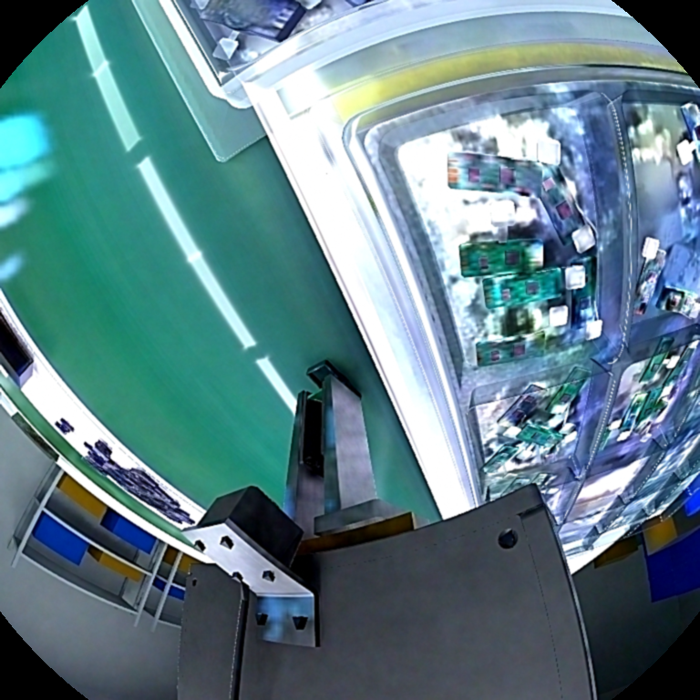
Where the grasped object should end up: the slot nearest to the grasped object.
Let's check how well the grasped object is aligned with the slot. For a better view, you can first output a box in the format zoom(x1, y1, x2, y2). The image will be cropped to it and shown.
zoom(290, 360, 390, 460)
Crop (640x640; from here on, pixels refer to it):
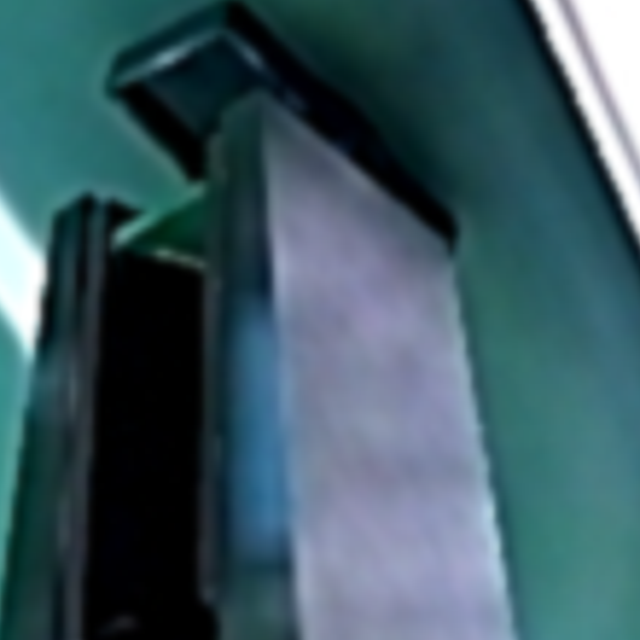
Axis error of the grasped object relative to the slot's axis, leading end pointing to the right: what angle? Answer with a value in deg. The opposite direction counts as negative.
-28
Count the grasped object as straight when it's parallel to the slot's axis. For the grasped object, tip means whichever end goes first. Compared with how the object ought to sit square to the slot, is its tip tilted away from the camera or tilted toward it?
Toward it
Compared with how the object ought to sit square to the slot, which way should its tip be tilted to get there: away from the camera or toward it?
Away from the camera
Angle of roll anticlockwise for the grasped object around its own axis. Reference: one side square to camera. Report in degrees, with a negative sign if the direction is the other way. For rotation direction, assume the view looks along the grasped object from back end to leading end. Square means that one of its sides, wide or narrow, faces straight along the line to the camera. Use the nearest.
32
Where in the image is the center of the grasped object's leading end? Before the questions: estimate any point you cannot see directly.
(263, 241)
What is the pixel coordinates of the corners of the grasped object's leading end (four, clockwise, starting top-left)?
(106, 236), (206, 176), (404, 244), (311, 296)
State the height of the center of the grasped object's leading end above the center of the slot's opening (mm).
8.2
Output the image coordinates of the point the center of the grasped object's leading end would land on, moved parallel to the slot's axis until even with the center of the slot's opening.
(282, 173)
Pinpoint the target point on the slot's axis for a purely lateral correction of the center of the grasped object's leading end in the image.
(262, 243)
